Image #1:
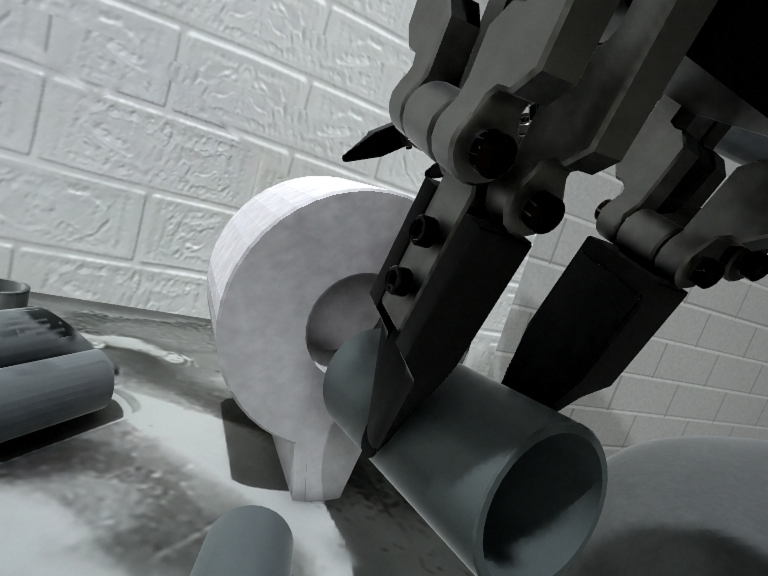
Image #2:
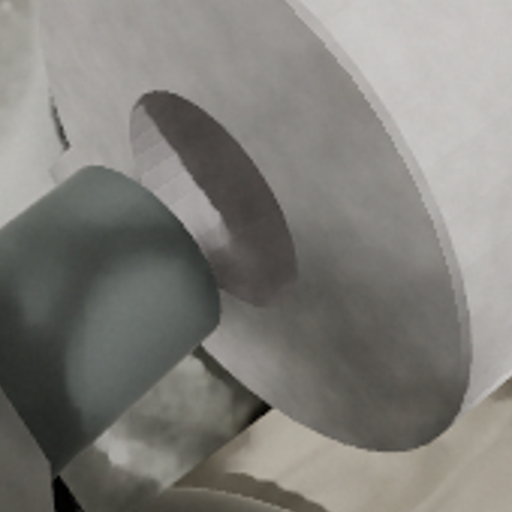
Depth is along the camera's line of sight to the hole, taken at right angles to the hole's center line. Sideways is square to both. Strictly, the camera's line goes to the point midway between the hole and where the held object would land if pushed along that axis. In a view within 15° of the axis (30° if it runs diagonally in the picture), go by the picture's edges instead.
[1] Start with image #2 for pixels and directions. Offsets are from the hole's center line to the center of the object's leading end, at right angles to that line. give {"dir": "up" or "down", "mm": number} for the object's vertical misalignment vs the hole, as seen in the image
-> {"dir": "down", "mm": 0.8}
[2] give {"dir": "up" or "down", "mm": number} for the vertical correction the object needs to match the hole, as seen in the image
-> {"dir": "up", "mm": 0.8}
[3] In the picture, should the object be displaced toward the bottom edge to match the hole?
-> No
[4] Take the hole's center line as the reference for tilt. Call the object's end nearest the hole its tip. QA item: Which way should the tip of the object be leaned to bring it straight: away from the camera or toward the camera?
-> The tip should be leaned 6° toward the camera.
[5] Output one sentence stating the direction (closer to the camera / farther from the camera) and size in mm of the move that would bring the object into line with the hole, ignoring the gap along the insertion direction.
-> Move it 14.4 mm closer to the camera.
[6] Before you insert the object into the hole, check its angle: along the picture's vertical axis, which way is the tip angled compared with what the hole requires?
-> Up
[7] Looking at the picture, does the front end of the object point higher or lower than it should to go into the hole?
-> higher
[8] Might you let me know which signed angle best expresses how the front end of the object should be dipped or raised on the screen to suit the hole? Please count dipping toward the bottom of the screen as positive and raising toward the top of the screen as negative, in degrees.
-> +5°
